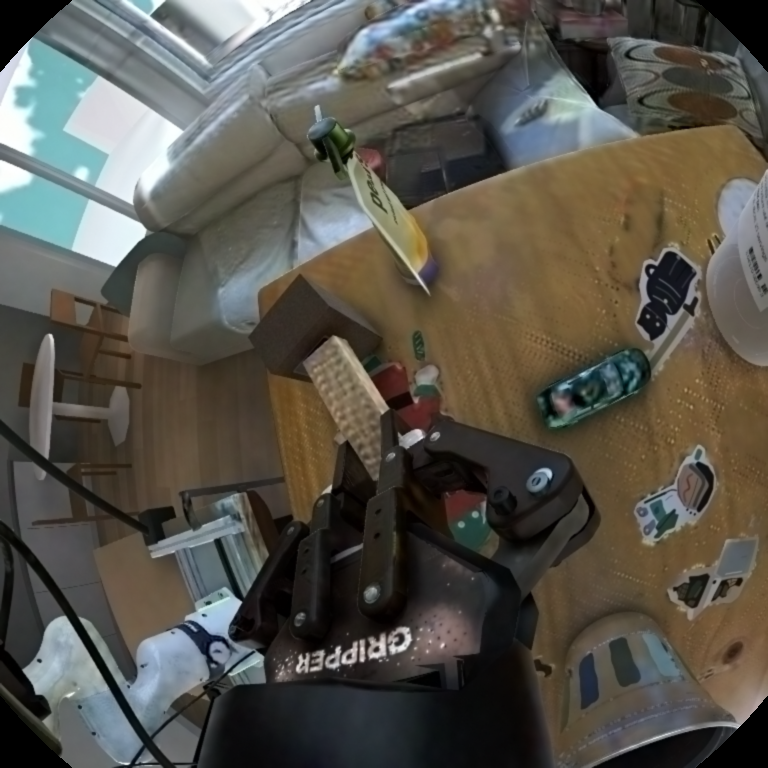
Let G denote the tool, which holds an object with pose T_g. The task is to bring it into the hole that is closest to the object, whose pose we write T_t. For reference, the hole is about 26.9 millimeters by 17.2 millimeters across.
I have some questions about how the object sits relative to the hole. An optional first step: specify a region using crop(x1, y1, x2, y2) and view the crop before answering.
crop(230, 260, 440, 470)
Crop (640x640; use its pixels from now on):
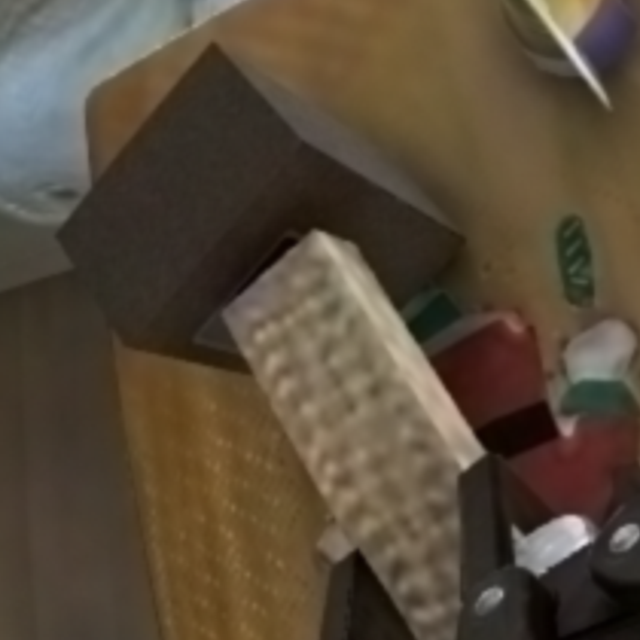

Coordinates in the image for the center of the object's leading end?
[286, 276]

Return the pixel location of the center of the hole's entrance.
[266, 296]

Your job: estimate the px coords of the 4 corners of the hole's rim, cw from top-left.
[286, 235], [333, 256], [248, 351], [197, 337]

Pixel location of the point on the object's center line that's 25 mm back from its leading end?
[353, 388]

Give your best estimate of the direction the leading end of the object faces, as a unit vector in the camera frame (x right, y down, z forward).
[-0.52, -0.81, 0.27]

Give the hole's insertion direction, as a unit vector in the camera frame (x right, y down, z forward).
[-0.61, -0.70, 0.37]

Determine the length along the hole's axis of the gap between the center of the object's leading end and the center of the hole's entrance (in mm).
7.1

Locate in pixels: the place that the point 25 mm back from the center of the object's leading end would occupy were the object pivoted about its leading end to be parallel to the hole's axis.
[364, 373]

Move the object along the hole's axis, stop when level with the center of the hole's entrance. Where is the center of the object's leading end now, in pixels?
[266, 251]

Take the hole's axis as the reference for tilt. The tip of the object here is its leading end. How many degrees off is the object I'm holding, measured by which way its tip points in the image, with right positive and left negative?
7°

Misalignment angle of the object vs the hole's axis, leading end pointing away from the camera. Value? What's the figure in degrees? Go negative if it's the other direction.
-6

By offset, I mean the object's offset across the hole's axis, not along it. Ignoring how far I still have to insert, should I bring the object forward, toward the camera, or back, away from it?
I should bring it back.

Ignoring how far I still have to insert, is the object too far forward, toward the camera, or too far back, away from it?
It's too far forward.

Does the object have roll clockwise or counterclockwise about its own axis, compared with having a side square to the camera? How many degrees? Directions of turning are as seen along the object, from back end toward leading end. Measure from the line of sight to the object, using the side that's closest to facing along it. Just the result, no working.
23° counterclockwise
